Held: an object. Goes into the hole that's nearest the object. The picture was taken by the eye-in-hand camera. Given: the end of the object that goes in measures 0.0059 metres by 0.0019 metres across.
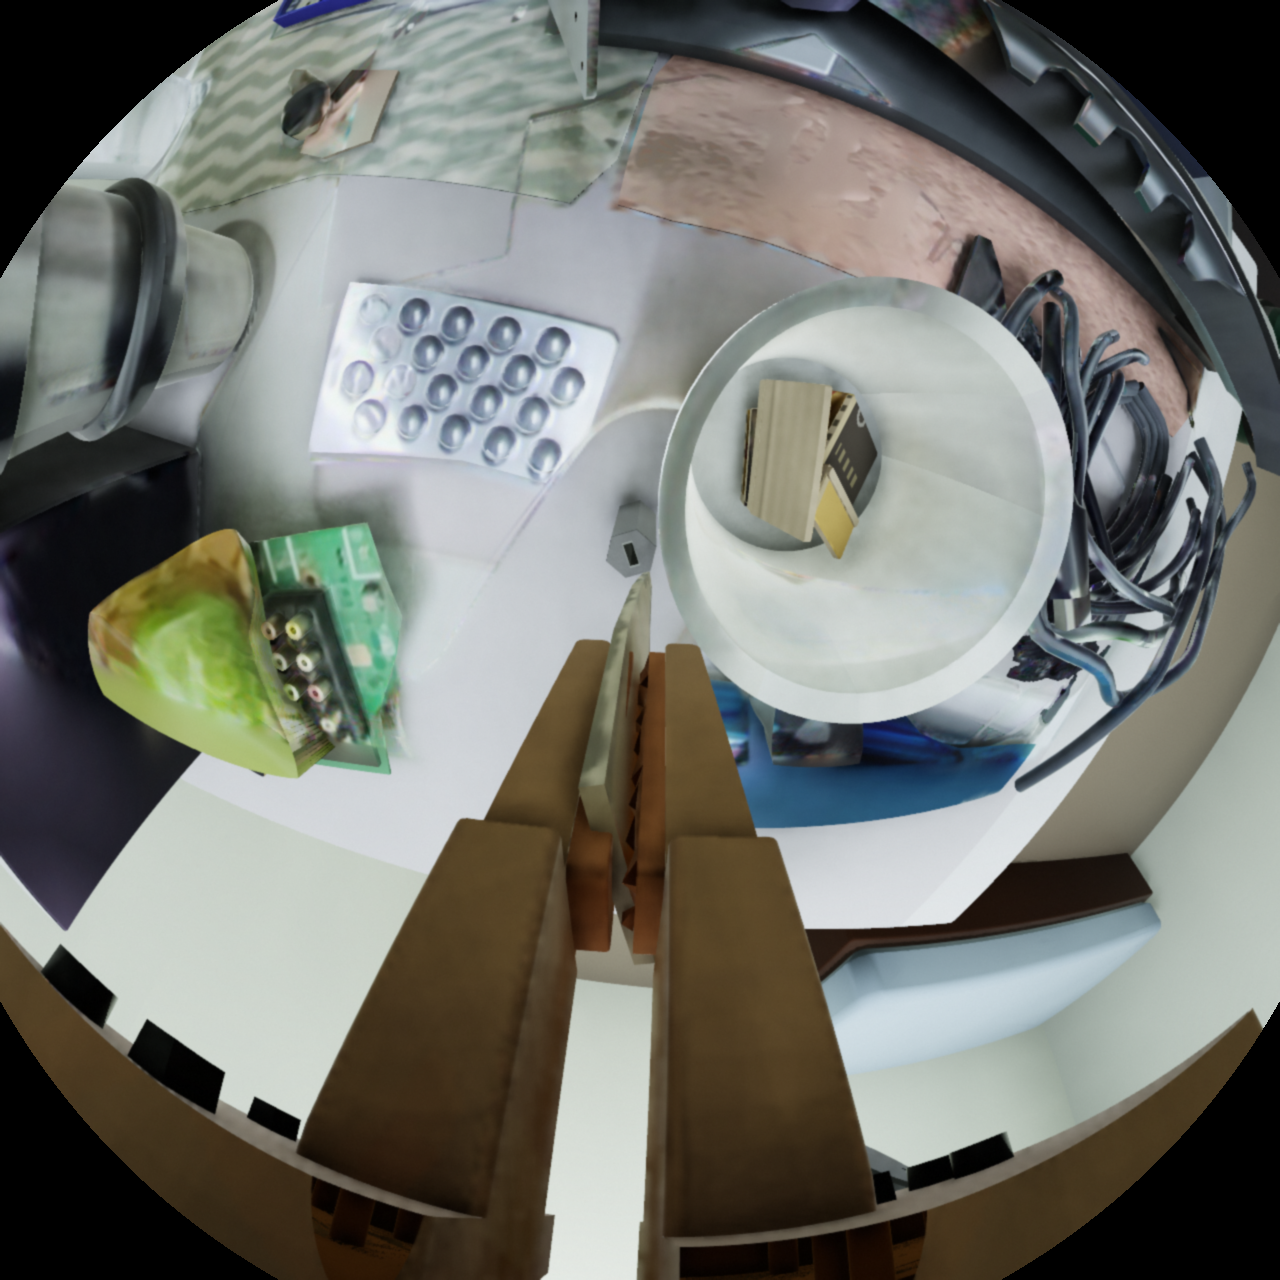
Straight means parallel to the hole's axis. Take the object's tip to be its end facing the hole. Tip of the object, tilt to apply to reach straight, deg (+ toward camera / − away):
9°

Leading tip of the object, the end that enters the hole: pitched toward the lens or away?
Away

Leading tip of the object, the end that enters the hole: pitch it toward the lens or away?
Toward the lens

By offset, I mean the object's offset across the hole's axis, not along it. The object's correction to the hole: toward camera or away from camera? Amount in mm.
Toward camera, 3 mm.

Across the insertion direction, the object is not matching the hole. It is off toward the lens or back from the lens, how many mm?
Back from the lens, 3 mm.

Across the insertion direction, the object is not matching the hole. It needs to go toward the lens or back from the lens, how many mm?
Toward the lens, 3 mm.

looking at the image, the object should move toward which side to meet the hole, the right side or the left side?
the left side

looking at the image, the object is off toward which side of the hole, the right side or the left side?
the right side

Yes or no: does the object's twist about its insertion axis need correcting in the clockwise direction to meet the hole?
No

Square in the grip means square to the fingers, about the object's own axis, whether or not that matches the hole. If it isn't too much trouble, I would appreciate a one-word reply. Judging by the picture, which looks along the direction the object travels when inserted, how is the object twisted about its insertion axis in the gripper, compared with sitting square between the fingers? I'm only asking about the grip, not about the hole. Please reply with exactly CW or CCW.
CCW
